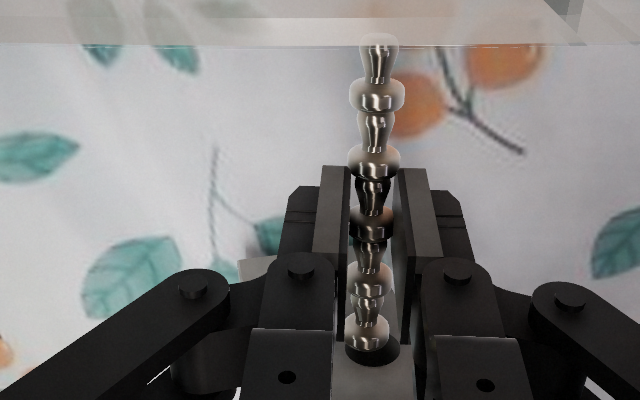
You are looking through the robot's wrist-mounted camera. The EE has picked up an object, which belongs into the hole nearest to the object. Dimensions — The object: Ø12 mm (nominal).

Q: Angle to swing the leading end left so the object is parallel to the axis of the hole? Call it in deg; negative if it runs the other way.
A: -2
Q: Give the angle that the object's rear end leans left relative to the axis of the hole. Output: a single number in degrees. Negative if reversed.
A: -2
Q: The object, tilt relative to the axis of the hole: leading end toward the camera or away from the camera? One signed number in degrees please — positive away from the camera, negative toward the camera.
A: -3
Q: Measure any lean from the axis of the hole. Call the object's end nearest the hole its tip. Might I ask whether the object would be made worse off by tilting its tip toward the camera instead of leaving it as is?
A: Yes
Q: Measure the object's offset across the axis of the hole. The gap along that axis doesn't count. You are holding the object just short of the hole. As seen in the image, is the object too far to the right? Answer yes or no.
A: No
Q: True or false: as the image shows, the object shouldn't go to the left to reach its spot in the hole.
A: True
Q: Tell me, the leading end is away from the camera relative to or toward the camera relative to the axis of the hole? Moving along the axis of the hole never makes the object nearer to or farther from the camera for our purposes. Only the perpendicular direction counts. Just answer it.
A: Toward
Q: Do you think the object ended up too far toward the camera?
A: Yes
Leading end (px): [365, 340]
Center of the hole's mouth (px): [372, 347]
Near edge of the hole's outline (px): [372, 366]
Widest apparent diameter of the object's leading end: 46 px
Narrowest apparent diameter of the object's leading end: 28 px
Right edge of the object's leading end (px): [388, 341]
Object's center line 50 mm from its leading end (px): [373, 161]
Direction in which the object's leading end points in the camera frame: [-0.01, 0.90, 0.44]
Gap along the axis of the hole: 3.9 mm
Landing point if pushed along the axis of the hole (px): [365, 351]
